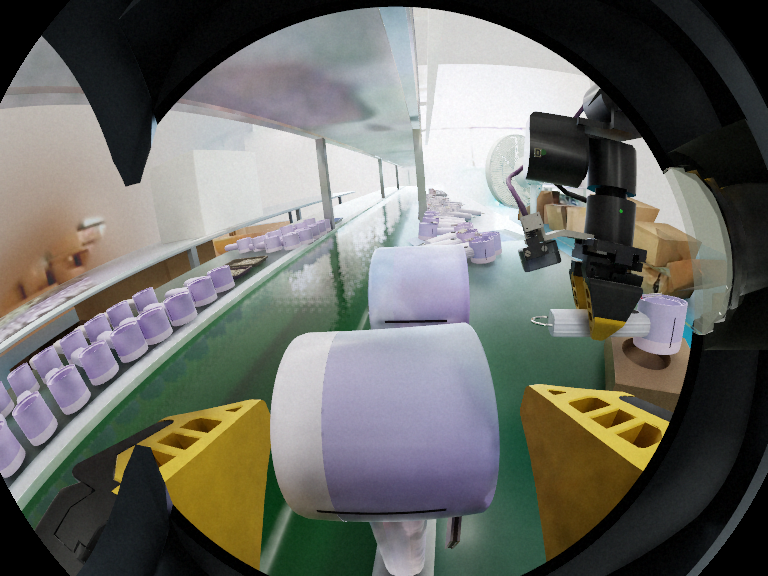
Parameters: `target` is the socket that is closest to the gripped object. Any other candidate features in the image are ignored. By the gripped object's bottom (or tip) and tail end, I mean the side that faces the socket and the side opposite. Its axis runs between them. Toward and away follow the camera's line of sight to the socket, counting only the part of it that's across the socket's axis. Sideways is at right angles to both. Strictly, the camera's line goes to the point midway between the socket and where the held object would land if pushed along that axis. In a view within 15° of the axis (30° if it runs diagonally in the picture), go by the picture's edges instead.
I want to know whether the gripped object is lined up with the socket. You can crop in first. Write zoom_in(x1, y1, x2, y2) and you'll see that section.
zoom_in(580, 260, 710, 390)
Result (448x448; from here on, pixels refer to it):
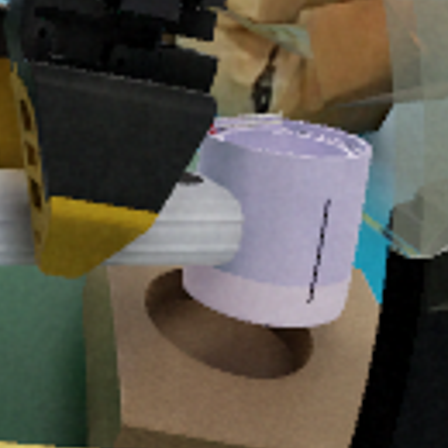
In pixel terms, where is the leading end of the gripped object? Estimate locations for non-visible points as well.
[262, 294]
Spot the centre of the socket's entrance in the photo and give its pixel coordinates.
[230, 319]
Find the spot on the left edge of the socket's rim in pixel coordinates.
[147, 286]
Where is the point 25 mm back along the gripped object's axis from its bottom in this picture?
[275, 222]
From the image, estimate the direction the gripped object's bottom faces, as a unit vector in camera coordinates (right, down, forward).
[0.06, 0.98, 0.17]
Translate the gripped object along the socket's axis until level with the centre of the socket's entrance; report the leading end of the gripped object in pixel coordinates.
[252, 322]
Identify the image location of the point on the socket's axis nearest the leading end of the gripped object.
[239, 290]
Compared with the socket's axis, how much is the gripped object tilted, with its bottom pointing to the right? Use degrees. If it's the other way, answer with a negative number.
+9
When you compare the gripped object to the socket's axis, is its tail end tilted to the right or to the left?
left
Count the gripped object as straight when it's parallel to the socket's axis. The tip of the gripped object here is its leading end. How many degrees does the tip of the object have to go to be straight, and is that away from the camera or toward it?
8°, away from the camera
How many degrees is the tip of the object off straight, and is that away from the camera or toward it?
8°, toward the camera
